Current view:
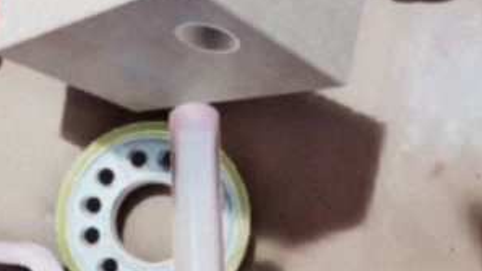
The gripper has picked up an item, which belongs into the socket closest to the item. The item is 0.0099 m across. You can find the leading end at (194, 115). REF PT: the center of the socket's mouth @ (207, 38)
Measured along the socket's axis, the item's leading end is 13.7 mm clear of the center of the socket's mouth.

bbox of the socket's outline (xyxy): [177, 24, 236, 51]
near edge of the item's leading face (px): (195, 102)
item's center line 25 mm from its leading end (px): (198, 234)
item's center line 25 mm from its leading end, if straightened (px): (171, 237)
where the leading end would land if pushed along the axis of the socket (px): (206, 47)

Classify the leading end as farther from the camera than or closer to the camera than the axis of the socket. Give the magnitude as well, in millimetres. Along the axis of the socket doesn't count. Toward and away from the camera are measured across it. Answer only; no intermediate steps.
farther, 4.3 mm

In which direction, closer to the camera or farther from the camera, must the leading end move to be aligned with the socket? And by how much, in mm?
closer, 4.3 mm

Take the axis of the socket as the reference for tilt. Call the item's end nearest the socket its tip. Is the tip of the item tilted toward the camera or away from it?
away

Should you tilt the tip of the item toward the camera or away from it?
toward
